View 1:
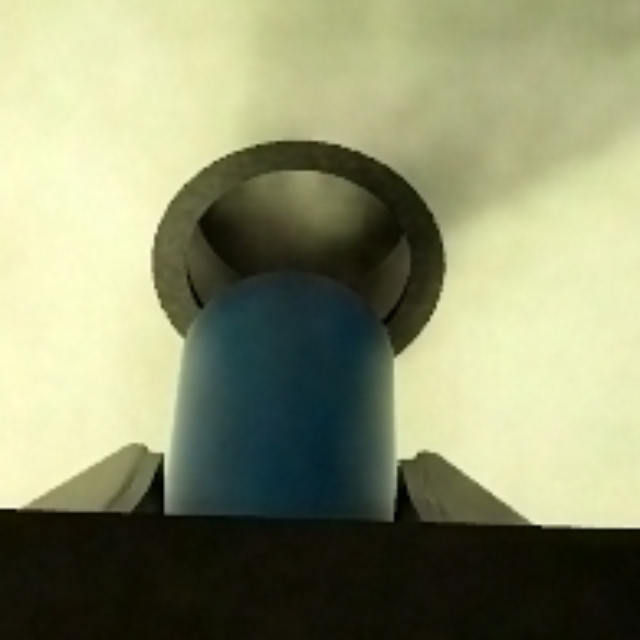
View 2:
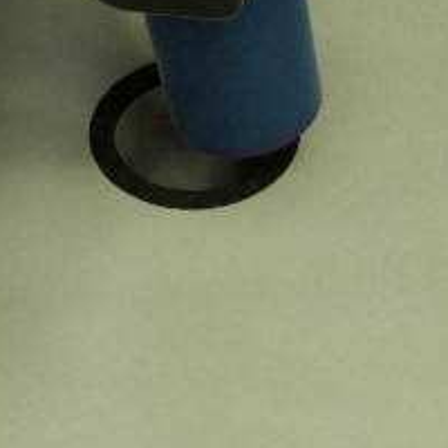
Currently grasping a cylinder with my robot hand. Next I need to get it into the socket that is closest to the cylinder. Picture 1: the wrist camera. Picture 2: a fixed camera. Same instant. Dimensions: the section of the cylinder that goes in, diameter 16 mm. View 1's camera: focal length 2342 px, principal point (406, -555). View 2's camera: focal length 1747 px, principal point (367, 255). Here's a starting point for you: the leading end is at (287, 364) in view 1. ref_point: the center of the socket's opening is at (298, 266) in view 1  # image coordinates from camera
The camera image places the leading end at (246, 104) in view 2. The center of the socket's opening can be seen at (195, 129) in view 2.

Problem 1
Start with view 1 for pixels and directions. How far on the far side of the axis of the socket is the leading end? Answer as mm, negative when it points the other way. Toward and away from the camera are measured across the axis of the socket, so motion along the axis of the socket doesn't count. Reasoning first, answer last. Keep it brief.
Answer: View 1: leading end at (287, 364), socket at (298, 266)
View 2: leading end at (246, 104), socket at (195, 129)
Let g be the gap along the axis, d the offset away from view 1's camera, and s the offset to the right in view 1
s ≈ -0.4 mm
In view 1 it looks 7.0 mm out along the axis: 0.61 g + 0.79 d = 7.0
In view 2 it looks 5.5 mm across the axis (right is positive): 1.0 d + 0.07 s = 5.5
Solving: g = 4.3 mm, d = 5.5 mm
Answer: +5.5
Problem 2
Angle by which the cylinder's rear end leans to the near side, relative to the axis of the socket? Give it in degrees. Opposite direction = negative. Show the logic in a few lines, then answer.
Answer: Leading end at (287, 364)
10 mm back along its center line: (283, 444)
If it were straight, that would be at (281, 460)
The difference has a component of 15.5 px to the near side
At about 11.51 px/mm, that's 15.5 / 11.51 = 1.3 mm
Its rear end leans asin(1.3 / 10) = 7° that way, so its leading end points to the far side
Answer: +7
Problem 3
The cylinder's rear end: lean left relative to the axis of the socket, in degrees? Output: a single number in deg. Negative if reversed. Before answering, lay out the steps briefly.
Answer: Leading end at (287, 364)
10 mm back along its center line: (283, 444)
If it were straight, that would be at (281, 460)
The difference has a component of 0.7 px right
At about 14.1 px/mm, that's 0.7 / 14.1 = 0.0 mm
Its rear end leans asin(0.0 / 10) = 0° that way
Answer: 0
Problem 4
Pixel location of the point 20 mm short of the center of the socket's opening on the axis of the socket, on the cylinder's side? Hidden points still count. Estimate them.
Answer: (286, 455)
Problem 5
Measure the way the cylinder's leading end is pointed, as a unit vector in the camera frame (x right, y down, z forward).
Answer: [-0.02, -0.18, 0.98]
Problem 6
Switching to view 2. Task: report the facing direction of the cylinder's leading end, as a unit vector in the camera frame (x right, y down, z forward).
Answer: [0.10, 0.63, 0.77]
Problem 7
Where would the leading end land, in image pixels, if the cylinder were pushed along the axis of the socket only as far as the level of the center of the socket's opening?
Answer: (247, 132)
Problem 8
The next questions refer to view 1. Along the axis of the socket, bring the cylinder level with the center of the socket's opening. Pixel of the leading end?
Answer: (289, 326)
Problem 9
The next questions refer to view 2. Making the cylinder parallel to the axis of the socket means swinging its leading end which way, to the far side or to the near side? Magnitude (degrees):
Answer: 1° to the far side
